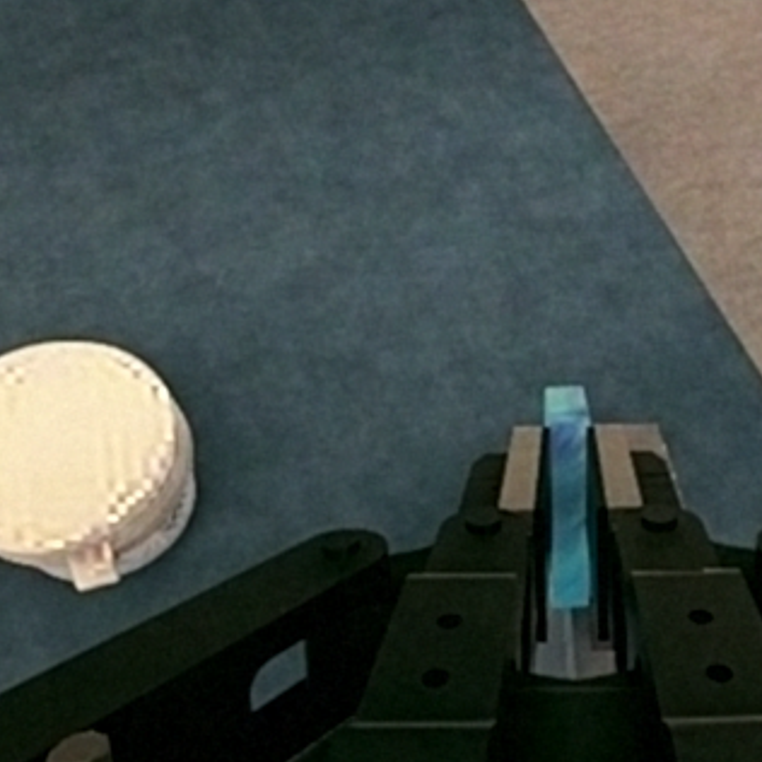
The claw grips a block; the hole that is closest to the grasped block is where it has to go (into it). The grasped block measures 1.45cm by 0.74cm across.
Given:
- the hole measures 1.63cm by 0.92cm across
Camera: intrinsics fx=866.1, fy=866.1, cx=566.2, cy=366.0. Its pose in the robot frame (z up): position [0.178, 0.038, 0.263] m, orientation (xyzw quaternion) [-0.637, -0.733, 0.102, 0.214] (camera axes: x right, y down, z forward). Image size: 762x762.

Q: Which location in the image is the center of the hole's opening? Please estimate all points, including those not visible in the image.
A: (610, 622)
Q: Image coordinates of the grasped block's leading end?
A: (567, 585)
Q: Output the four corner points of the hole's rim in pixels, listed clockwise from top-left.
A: (585, 596), (628, 594), (638, 649), (591, 652)
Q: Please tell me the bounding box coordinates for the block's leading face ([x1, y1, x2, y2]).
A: [547, 562, 588, 609]
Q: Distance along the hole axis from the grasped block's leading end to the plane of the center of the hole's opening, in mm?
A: 4.2 mm
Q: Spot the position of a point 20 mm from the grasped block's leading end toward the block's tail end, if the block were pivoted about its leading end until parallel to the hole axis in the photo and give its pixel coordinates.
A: (566, 503)
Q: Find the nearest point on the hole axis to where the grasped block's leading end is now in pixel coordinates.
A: (611, 605)
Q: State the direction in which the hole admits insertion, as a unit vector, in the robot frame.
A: [0.63, 0.21, -0.75]
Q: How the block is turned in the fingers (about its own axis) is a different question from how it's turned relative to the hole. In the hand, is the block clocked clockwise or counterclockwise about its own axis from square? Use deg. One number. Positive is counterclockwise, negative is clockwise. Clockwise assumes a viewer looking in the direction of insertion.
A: 4
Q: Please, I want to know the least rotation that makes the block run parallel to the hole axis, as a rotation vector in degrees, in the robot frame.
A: [0, 0, 0]
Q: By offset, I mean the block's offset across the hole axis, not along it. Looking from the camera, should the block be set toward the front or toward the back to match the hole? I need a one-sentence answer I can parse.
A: It should be set toward the front.
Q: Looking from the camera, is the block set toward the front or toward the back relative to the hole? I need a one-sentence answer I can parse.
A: It is set toward the back.
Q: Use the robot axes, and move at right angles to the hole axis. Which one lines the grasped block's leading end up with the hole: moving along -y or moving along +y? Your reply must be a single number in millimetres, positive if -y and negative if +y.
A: -8.2
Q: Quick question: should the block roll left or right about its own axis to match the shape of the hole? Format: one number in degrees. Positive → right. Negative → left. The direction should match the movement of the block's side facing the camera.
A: -1
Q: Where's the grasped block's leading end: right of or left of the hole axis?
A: Left
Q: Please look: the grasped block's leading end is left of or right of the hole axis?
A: Left
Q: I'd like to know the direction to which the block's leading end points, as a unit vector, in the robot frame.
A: [0.63, 0.21, -0.75]
